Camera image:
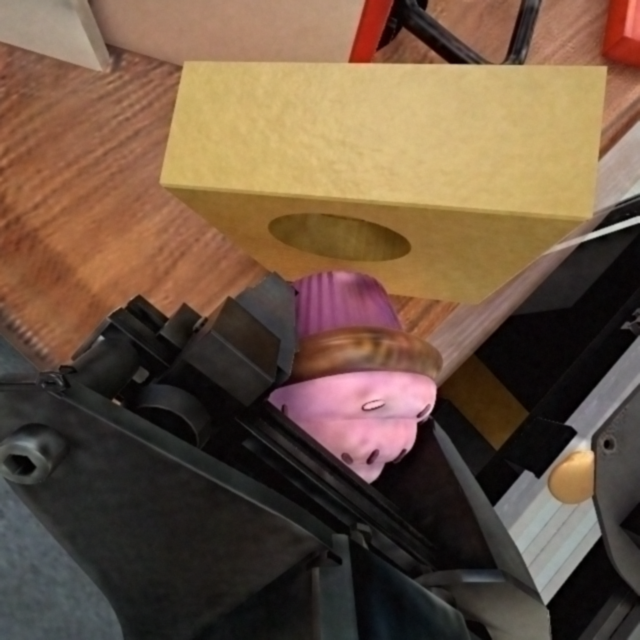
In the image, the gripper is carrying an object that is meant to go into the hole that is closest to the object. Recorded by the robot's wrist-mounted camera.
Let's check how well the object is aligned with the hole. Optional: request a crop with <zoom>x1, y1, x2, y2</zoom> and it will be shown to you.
<zoom>170, 150, 510, 490</zoom>
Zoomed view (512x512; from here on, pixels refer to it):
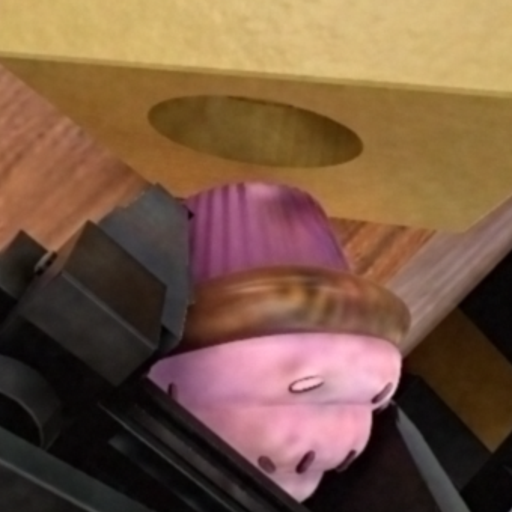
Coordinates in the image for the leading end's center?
[242, 216]
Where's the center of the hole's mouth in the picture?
[254, 137]
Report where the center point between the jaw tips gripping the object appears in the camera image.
[246, 335]
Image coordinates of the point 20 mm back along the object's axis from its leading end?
[252, 316]
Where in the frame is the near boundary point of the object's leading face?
[242, 177]
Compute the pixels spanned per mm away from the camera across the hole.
1.6
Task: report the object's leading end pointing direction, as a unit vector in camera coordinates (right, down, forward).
[-0.08, -0.93, 0.37]
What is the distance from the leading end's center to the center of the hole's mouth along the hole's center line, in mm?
14
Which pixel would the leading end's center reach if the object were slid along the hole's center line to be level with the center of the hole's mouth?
[253, 147]
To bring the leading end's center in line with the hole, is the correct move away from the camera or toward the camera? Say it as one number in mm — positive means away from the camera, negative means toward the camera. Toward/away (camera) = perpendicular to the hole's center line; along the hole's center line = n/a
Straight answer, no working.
-7
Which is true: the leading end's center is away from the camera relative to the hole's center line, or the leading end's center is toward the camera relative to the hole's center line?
Away
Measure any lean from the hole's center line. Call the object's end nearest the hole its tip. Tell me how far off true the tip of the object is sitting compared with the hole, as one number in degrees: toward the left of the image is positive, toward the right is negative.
13°
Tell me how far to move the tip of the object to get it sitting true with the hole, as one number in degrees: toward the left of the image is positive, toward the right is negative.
-13°
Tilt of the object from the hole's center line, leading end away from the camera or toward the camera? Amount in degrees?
17° away
